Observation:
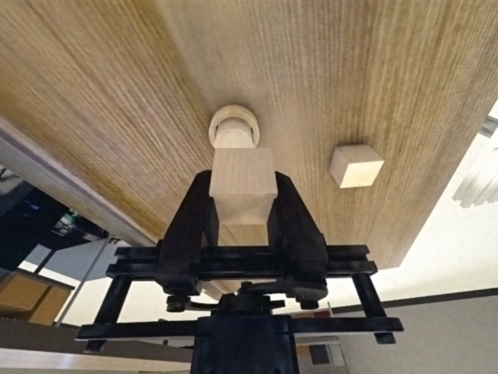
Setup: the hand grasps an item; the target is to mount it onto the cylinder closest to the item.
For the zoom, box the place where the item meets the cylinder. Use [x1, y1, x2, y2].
[170, 70, 340, 240]
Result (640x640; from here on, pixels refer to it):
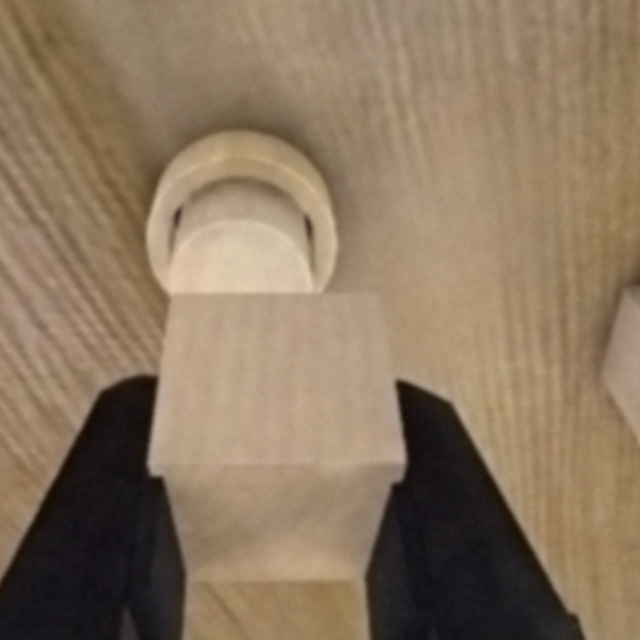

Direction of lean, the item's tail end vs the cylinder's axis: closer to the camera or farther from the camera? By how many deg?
9 degrees farther

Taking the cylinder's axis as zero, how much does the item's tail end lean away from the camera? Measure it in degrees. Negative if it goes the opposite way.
9

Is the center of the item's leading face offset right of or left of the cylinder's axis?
right

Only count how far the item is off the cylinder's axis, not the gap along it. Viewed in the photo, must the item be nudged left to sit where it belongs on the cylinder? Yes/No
Yes

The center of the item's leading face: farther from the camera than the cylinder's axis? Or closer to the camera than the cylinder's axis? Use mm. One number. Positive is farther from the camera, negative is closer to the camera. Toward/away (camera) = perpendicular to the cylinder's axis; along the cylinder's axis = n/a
-8.6

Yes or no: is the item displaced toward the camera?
Yes
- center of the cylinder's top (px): (240, 288)
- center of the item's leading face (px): (277, 366)
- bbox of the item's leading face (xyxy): [170, 291, 382, 426]
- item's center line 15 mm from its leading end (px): (277, 442)
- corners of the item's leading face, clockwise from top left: (170, 291), (382, 291), (362, 425), (192, 426)
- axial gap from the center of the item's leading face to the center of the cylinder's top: 37.5 mm
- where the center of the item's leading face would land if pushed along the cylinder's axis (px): (274, 250)
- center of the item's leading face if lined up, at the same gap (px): (234, 407)
